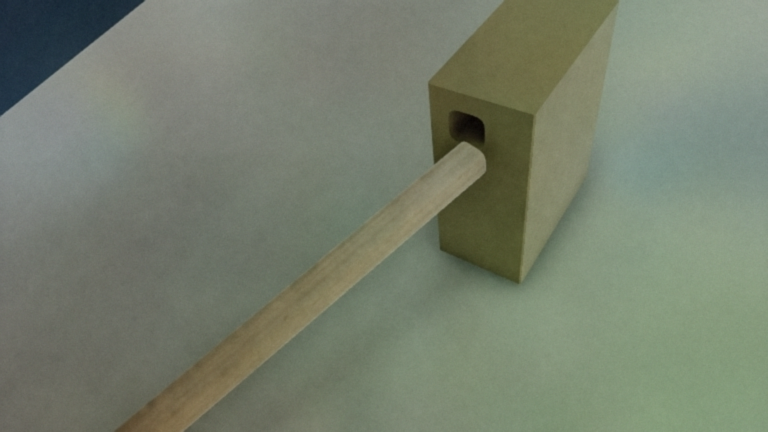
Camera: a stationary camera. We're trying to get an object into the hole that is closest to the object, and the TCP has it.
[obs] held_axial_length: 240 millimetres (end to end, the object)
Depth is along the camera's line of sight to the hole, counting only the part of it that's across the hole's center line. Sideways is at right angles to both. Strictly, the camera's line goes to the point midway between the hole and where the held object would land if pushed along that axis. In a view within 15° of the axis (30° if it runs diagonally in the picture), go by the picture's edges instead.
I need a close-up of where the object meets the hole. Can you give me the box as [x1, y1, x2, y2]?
[390, 50, 560, 220]
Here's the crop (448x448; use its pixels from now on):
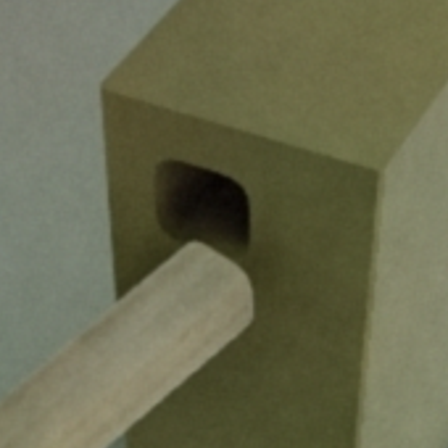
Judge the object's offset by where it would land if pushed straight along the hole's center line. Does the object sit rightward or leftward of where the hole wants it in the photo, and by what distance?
Rightward, 5.5 mm
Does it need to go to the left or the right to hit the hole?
left
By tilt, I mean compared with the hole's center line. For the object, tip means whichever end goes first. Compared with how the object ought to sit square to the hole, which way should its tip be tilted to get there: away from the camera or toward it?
Away from the camera
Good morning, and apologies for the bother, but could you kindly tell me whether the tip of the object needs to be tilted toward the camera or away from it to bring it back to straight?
Away
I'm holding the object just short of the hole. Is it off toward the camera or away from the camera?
It's off away from the camera.
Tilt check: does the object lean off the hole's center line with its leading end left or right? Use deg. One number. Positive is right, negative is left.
11
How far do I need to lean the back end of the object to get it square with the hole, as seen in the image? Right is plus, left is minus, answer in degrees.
11°
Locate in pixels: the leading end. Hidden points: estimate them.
(223, 279)
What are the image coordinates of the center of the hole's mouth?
(201, 209)
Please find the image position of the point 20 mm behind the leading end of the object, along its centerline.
(60, 417)
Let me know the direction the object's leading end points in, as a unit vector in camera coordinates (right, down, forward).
[0.74, -0.61, 0.28]
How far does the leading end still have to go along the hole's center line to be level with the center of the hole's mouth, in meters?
0.0036 m
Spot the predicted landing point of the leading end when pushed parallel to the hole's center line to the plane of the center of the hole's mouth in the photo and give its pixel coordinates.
(242, 255)
